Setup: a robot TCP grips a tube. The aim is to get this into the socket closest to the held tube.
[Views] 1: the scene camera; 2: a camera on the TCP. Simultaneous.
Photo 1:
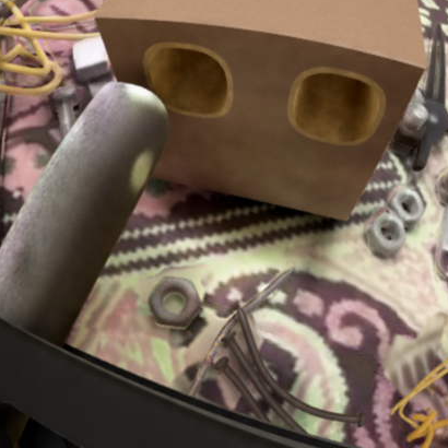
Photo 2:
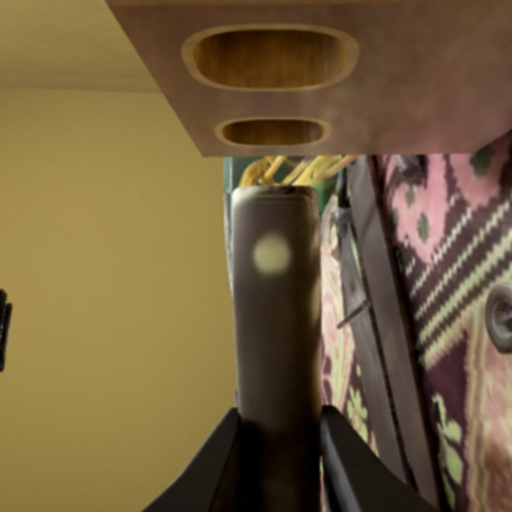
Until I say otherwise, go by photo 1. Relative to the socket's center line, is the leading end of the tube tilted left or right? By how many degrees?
Right, 6°
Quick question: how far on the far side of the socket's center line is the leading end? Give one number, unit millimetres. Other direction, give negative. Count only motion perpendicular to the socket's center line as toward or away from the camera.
3.4
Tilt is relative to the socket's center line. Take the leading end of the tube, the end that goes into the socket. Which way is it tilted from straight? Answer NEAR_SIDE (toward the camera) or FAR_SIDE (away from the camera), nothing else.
NEAR_SIDE
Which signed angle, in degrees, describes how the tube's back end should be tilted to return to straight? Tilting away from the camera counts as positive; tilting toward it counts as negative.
-3°
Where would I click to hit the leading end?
(139, 109)
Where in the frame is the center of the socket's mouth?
(188, 82)
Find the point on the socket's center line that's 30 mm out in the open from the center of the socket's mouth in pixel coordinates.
(141, 201)
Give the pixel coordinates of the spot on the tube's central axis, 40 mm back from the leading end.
(43, 279)
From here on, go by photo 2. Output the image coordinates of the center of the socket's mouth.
(273, 133)
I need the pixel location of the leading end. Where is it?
(274, 187)
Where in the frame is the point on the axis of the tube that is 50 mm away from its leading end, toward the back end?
(280, 410)
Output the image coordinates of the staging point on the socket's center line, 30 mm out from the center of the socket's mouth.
(275, 282)
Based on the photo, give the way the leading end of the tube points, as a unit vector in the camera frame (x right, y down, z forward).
[-0.02, -1.00, -0.08]
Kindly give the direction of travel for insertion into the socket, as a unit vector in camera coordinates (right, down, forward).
[-0.01, -1.00, 0.04]
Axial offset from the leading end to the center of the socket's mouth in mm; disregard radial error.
9.3 mm
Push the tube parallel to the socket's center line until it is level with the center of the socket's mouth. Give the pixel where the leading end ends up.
(274, 144)
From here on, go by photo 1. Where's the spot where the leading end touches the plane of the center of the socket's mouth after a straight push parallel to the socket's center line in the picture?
(153, 78)
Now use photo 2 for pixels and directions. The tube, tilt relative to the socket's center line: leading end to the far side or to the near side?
Near side
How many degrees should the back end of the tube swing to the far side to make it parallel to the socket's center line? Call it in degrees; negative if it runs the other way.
-7
